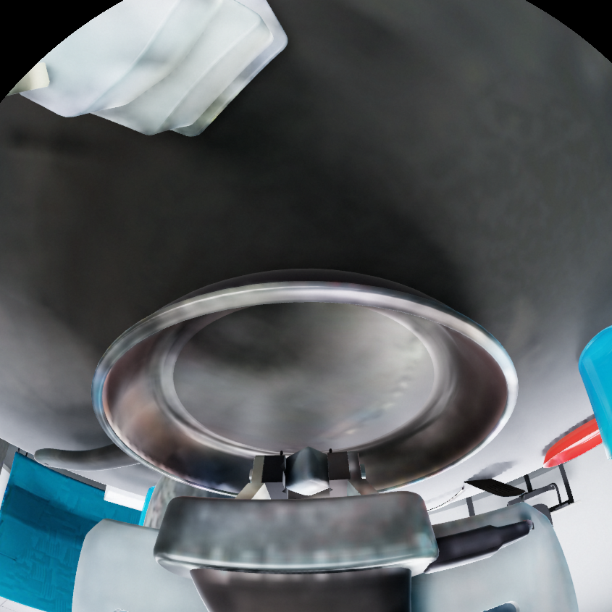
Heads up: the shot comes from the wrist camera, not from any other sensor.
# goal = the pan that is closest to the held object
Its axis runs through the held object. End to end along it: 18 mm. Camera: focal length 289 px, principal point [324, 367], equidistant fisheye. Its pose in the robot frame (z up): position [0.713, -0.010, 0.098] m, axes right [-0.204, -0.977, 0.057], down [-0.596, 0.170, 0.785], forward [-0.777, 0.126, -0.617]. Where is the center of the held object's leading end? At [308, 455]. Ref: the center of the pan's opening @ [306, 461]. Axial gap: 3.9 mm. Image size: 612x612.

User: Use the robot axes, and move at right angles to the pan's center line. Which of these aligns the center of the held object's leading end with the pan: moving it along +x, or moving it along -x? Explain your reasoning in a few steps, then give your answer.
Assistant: Move right ≈ -1.1 mm, along [-0.25, -0.97, 0.00]
Move farther from the camera ≈ 19.1 mm, along [-0.97, 0.25, 0.00]
x: -1.1 × -0.25 + 19.1 × -0.97 = -18.3 mm
So: -x
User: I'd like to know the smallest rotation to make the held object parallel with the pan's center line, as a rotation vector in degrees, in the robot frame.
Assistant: [-1, -9, 0]
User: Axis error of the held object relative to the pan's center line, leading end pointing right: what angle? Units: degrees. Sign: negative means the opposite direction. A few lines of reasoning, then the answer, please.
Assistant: Leading end at [308, 455]
10 mm back along its center line: [308, 473]
If it were straight, that would be at [308, 474]
The difference has a component of 0.3 px left
At about 2.05 px/mm, that's 0.3 / 2.05 = 0.1 mm
Its back end leans asin(0.1 / 10) = 1° that way, so its leading end points right
So: 1
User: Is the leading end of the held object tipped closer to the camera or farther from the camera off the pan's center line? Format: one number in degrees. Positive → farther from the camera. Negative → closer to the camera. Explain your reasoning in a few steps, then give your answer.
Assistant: If it were straight, the held object would be seen about 69° from end-on
It's seen about 60° from end-on
Its back end leans 69 - 60 = 9° closer to the camera, so its leading end points farther from the camera
So: 9
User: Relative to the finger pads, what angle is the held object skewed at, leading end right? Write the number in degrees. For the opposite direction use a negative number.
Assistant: 0
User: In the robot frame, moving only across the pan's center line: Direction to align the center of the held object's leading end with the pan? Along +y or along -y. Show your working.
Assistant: Move right ≈ -1.1 mm, along [-0.25, -0.97, 0.00]
Move farther from the camera ≈ 19.1 mm, along [-0.97, 0.25, 0.00]
y: -1.1 × -0.97 + 19.1 × 0.25 = 5.8 mm
So: +y
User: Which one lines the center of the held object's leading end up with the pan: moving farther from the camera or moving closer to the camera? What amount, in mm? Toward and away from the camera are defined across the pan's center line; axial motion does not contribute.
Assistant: 19.1 mm farther
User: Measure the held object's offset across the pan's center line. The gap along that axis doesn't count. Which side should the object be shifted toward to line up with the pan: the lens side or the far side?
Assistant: the far side
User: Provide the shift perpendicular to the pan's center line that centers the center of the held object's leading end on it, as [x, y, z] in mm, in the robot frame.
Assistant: [-18.2, 5.7, 0.0]
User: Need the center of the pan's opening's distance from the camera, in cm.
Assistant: 16.7 cm
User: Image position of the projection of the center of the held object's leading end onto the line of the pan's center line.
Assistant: [306, 467]
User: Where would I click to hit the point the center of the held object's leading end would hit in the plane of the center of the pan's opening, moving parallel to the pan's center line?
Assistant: [307, 448]
